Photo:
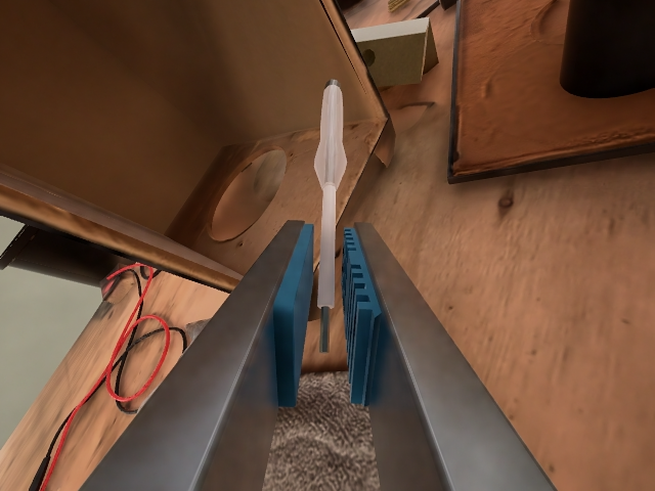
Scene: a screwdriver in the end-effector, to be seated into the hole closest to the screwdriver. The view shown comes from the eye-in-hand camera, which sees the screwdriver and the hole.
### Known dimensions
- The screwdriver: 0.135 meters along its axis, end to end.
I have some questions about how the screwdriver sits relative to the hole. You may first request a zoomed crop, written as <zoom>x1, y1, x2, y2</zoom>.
<zoom>280, 10, 450, 180</zoom>
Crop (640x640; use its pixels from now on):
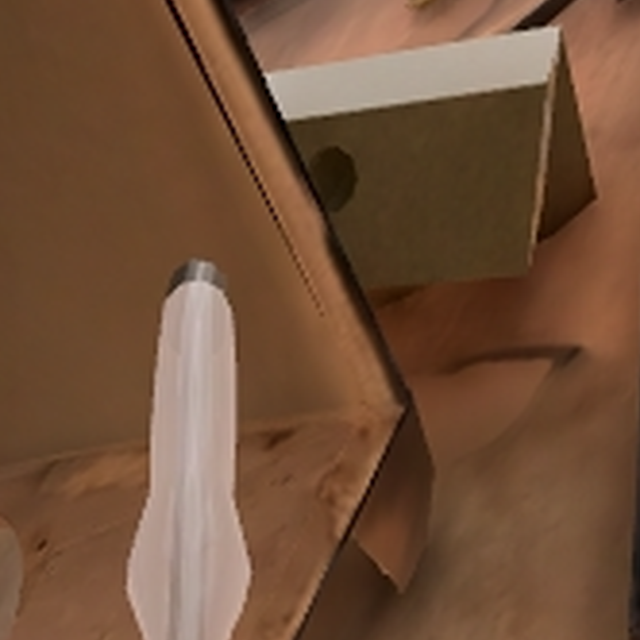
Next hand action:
Tilt the screwdriver's back end 15.4° left and 5.3° up in the image, pivoting on its leading end. Move the screwdriver 3.4 mm right and 9.4 mm down in the image. Then guide it straight in.
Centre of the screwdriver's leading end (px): [197, 291]
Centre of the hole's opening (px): [330, 180]
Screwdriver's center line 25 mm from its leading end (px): [194, 388]
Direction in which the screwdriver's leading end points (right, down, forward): [0.03, -0.85, 0.53]
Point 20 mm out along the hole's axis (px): [309, 213]
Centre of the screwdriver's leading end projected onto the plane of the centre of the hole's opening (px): [319, 122]
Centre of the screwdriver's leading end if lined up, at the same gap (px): [217, 362]
